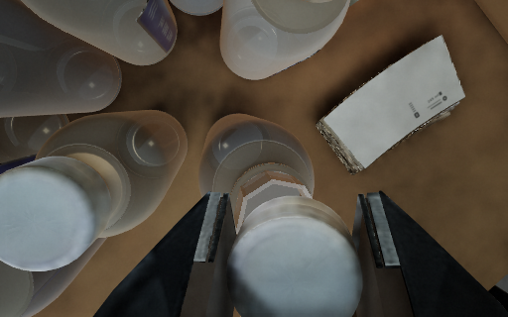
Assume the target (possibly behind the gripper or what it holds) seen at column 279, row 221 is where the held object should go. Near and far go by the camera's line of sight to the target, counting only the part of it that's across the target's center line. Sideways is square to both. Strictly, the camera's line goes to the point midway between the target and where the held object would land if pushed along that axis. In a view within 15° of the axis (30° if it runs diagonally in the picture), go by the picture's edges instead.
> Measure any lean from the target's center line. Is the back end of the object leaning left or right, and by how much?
Left, 12°

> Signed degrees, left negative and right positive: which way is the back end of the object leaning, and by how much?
-12°

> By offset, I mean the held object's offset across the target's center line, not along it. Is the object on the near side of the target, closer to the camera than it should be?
No

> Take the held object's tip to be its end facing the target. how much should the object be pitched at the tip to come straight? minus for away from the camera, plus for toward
+7°

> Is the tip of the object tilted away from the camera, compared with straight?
Yes

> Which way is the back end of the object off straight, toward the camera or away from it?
Toward the camera, by 7°.
